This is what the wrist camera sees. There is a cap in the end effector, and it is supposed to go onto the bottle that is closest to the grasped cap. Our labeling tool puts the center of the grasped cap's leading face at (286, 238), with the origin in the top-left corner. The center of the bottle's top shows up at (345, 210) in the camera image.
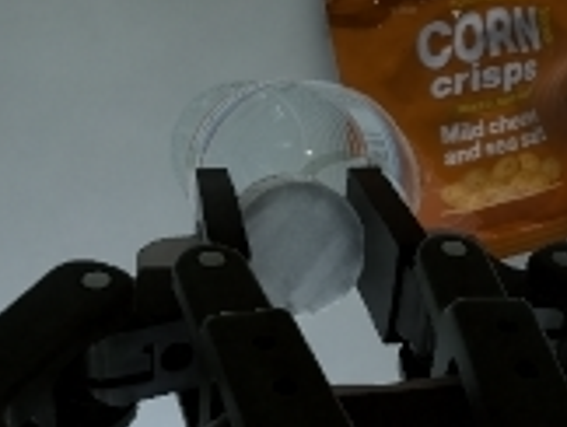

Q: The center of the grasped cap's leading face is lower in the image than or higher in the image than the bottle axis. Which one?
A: Lower

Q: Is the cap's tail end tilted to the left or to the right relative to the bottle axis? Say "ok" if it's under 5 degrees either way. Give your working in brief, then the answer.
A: Leading end at (286, 238)
10 mm back along its center line: (295, 247)
If it were straight, that would be at (297, 248)
The difference has a component of 2.1 px to the left
At about 4.81 px/mm, that's 2.1 / 4.81 = 0.4 mm
Its tail end leans asin(0.4 / 10) = 2° that way, so its leading end points to the right
=> ok
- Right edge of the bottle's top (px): (400, 208)
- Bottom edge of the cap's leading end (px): (285, 302)
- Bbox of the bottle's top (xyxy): [287, 150, 400, 267]
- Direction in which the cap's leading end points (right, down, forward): [-0.03, -0.02, 1.00]

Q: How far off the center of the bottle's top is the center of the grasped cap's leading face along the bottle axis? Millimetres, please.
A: Can't tell exactly from this far: about 10 to 31 mm. A closer look would settle it.
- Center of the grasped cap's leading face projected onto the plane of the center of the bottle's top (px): (264, 218)
